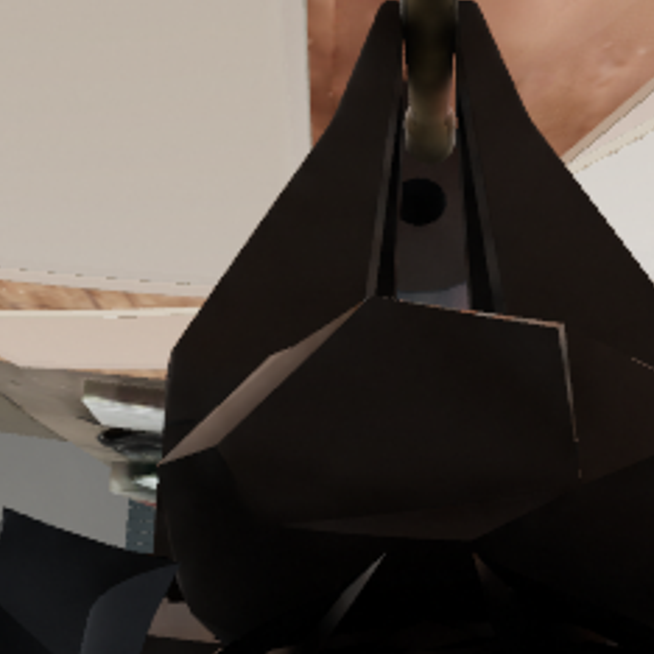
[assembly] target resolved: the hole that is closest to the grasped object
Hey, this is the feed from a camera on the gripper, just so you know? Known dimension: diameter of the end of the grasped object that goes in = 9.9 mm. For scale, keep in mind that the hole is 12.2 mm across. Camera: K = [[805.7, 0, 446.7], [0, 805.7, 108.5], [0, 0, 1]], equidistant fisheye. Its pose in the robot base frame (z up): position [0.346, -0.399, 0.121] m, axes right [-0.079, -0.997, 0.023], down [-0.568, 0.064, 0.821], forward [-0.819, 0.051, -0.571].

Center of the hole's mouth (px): (419, 201)
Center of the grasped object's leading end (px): (430, 144)
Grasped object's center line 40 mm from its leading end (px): (429, 28)
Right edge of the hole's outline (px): (446, 201)
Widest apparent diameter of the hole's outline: 55 px
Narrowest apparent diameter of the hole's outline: 48 px
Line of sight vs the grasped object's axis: 28°
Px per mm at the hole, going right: 4.4
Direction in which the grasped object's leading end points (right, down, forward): [-0.02, 0.51, 0.86]
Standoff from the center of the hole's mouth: 20.0 mm
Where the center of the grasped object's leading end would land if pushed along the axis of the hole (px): (429, 191)
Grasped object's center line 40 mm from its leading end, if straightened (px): (432, 15)
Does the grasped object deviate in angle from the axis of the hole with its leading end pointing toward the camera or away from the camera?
Away
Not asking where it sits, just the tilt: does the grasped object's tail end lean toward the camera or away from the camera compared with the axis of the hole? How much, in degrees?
Toward, 4°
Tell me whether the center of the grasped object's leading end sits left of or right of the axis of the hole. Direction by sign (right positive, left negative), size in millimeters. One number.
2.3
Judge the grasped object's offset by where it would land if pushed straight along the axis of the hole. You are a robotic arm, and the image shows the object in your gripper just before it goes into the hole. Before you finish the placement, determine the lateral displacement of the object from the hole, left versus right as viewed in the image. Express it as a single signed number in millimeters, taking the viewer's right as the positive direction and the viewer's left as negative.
+2.3 mm
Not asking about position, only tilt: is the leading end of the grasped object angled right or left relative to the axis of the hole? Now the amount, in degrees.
Right, 1°
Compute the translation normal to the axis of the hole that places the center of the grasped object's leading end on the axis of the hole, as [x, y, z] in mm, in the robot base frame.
[0.2, 2.3, 2.6]
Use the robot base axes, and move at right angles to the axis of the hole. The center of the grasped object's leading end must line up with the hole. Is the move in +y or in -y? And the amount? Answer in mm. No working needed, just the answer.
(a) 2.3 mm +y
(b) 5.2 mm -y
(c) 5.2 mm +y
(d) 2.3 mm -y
a
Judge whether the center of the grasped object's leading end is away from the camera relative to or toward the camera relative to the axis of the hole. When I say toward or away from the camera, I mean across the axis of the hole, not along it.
Away
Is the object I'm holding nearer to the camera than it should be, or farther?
It's farther than it should be.
